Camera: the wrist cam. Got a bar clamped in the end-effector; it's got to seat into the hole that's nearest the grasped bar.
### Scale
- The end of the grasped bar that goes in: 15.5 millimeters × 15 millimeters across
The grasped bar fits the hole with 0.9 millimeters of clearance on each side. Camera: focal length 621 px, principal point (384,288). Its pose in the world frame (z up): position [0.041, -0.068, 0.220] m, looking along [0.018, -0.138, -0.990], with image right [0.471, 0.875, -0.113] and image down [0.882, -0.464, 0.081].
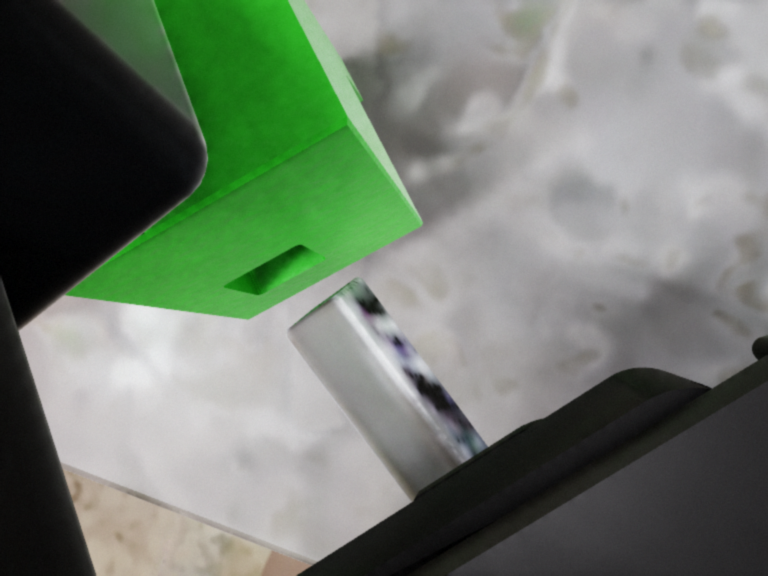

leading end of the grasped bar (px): (322,302)
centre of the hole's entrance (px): (277,271)
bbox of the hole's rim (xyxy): [221, 243, 327, 295]
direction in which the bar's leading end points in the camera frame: [-0.60, -0.80, -0.07]
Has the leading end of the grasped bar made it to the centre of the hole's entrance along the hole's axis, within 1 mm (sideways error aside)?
no
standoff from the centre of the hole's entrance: 8.3 mm
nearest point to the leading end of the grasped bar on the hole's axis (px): (295,309)
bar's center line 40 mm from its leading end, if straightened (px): (410,489)
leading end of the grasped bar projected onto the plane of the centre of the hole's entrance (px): (305,266)
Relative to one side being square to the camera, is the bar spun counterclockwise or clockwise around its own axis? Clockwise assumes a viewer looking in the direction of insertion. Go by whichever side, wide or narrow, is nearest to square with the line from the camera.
counterclockwise
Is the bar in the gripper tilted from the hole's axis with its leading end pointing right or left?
left
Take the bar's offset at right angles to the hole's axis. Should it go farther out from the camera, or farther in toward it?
Farther in toward the camera, 4.8 mm.
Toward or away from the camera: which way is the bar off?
Away from the camera
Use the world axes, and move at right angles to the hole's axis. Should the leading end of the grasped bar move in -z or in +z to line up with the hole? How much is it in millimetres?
+z, 5.9 mm
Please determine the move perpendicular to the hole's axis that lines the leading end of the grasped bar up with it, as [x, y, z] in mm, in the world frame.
[-1.3, -4.0, 5.9]
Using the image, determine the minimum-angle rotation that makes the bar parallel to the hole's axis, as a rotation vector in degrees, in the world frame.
[2, -16, -8]
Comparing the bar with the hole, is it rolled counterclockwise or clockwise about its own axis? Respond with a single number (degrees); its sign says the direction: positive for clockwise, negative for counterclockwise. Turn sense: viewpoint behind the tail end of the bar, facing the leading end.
-15
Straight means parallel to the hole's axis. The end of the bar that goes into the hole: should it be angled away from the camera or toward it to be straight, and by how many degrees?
Away from the camera, 14°
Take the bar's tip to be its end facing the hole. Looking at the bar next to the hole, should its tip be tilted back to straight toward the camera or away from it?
Its tip should be tilted back away from the camera.
